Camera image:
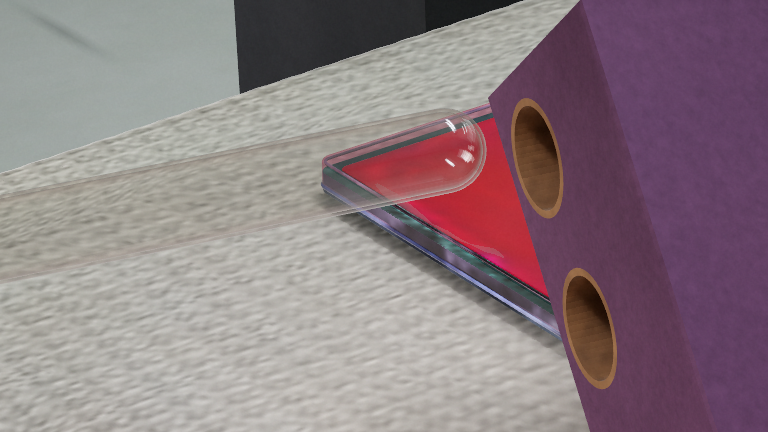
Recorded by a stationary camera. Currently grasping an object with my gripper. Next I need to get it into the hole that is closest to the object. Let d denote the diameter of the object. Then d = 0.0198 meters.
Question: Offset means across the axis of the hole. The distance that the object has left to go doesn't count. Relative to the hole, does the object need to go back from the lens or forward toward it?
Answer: Back from the lens, 1 mm.

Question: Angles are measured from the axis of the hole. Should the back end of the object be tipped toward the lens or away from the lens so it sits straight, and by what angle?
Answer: Toward the lens, 7°

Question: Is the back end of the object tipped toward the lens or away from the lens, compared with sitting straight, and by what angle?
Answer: Away from the lens, 7°

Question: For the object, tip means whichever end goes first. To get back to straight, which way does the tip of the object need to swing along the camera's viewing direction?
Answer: Away from the camera

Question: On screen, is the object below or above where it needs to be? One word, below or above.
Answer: above
